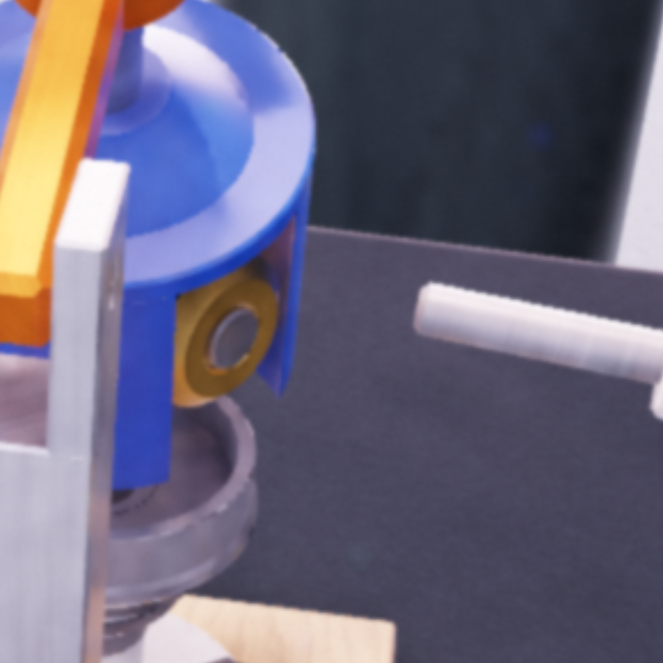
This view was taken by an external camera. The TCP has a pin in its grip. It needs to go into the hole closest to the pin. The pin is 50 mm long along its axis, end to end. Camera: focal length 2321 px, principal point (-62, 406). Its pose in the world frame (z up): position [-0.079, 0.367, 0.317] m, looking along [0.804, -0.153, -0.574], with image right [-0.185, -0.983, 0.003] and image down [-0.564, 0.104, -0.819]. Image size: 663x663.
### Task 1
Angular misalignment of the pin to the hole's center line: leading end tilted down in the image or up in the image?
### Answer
Up
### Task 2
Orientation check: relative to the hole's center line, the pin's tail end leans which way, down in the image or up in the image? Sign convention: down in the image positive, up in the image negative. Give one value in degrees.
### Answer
5
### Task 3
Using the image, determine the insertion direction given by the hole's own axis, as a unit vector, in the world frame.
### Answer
[0.39, 0.92, 0.00]
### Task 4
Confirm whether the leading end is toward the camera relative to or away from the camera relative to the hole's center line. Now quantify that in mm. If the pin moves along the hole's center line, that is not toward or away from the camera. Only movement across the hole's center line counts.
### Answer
Hard to tell from this view: probably between 7.0 mm toward and 5.0 mm away. A closer look or another angle would help.
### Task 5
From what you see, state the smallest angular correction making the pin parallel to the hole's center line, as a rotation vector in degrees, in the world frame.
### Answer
[-4, 1, 4]
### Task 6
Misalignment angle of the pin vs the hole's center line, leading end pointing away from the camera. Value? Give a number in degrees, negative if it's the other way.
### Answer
1
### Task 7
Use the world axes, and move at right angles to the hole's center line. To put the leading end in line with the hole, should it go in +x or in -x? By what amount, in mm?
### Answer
0.6 mm -x
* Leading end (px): (416, 306)
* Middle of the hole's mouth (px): (113, 277)
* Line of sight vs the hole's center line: 84 degrees
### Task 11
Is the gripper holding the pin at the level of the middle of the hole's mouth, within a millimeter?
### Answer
No
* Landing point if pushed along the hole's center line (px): (114, 272)
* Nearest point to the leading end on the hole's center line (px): (416, 312)
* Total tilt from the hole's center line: 6 degrees
